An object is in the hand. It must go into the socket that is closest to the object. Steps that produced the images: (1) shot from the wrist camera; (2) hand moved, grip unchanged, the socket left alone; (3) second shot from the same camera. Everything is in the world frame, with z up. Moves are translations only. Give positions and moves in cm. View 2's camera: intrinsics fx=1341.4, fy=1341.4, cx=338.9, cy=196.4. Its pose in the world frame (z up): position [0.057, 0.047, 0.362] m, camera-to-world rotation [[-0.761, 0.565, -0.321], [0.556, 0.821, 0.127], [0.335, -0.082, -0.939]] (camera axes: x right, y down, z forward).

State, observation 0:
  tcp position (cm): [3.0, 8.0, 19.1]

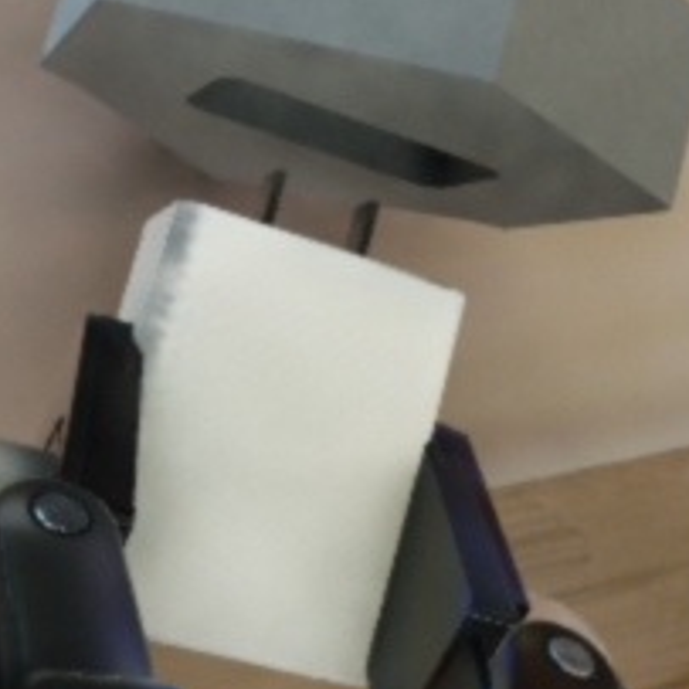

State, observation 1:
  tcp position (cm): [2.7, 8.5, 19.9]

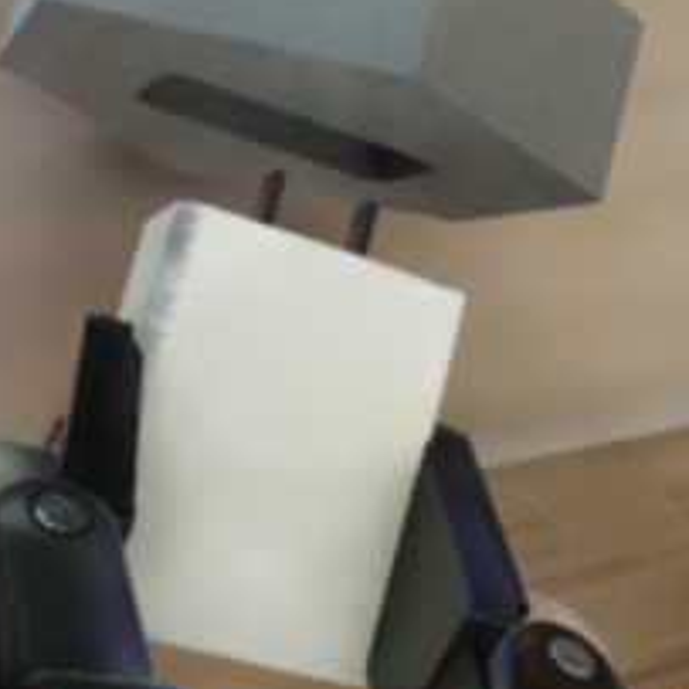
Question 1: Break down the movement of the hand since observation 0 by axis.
[-0.3, 0.5, 0.8]
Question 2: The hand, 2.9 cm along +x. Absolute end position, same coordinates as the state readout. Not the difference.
[5.6, 8.5, 19.9]
